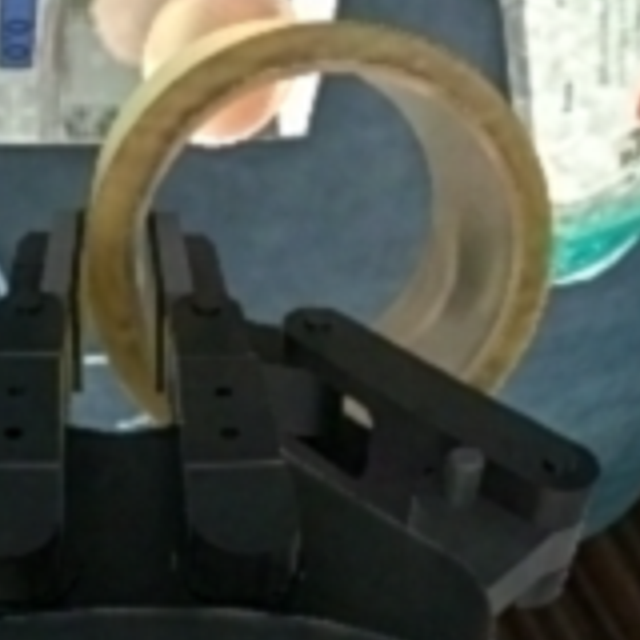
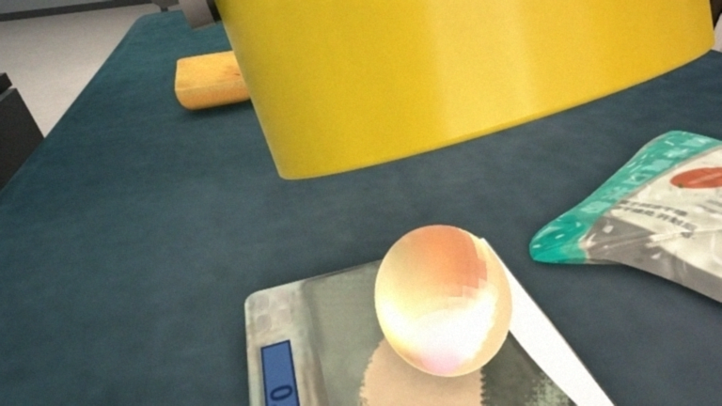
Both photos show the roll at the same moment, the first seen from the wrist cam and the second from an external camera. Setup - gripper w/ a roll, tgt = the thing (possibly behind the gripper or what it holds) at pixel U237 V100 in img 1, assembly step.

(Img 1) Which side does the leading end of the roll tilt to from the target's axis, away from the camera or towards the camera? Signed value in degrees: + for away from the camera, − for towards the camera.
27
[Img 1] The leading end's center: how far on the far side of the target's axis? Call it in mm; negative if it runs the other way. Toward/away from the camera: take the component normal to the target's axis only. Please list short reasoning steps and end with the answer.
Img 1: leading end at (287, 212), target at (237, 100)
Img 2: leading end at (465, 113), target at (444, 249)
Let g be the gap along the axis, d the offset away from img 1's camera, and s the offset to the right in img 1
s ≈ -0.1 mm
In img 1 it looks 32.3 mm out along the axis: 0.58 g + 0.81 d = 32.3
In img 2 it looks 36.0 mm out along the axis: 0.74 g - 0.38 d + 0.56 s = 36.0
Solving: g = 50.6 mm, d = 3.6 mm
So: 3.6
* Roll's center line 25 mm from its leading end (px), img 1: (307, 235)
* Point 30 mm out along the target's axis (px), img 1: (263, 157)
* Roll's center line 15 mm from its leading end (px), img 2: (449, 57)
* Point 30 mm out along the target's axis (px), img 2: (449, 174)
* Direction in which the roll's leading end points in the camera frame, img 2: [0.31, 0.93, 0.20]
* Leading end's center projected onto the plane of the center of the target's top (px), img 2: (452, 254)
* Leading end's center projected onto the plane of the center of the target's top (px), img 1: (241, 108)
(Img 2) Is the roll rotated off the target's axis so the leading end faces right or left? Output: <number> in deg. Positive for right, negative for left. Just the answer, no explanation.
19
